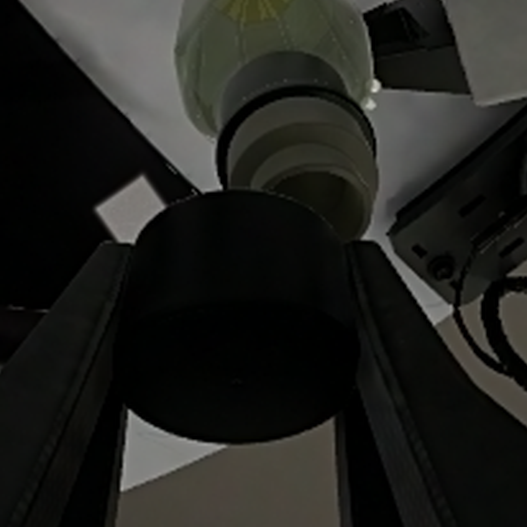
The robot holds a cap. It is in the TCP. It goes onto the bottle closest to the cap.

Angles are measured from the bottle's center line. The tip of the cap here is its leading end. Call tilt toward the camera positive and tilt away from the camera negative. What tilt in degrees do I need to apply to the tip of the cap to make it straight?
-7°

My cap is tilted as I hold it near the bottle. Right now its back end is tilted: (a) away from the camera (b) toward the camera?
a

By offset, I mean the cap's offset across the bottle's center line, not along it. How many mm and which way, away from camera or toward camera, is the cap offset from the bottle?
2.4 mm away from the camera.

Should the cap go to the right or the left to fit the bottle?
It should go to the right.

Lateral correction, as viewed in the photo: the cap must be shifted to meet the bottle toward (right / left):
Right

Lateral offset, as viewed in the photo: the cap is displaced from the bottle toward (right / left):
Left

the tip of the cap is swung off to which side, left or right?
right
